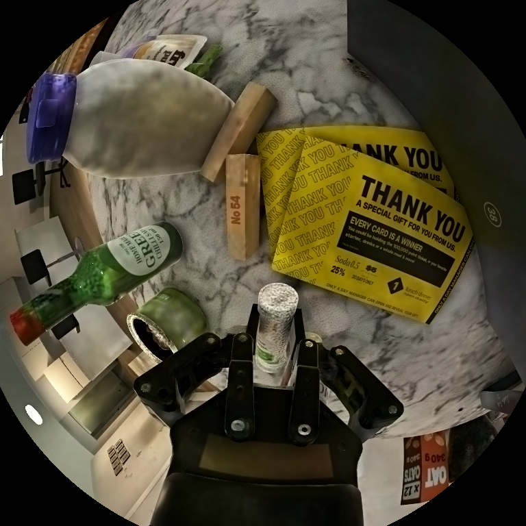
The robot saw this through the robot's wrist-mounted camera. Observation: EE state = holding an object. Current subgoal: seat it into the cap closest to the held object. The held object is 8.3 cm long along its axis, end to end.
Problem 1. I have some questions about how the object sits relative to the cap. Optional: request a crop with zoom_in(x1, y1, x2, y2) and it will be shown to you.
zoom_in(210, 280, 330, 400)
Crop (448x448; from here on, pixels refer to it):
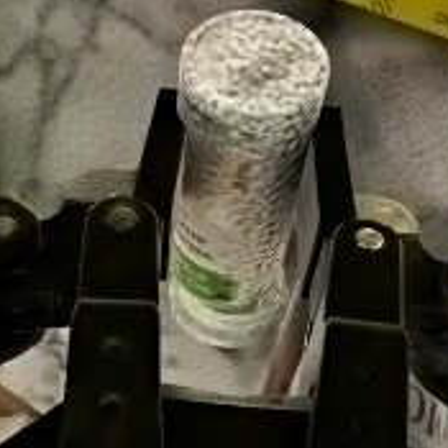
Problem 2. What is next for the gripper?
Swing the object's back end 11° farther from the camera, pivoting on its leading end. Move the object 2.7 mm right and 2.8 mm farther from the camera. Then slide it straight in.
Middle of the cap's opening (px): [233, 274]
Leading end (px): [223, 273]
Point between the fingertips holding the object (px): [244, 132]
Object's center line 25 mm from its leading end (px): [231, 224]
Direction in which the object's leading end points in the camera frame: [-0.05, 0.82, 0.58]
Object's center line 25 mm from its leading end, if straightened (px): [234, 210]
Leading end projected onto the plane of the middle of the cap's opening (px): [222, 280]
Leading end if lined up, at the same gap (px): [234, 267]
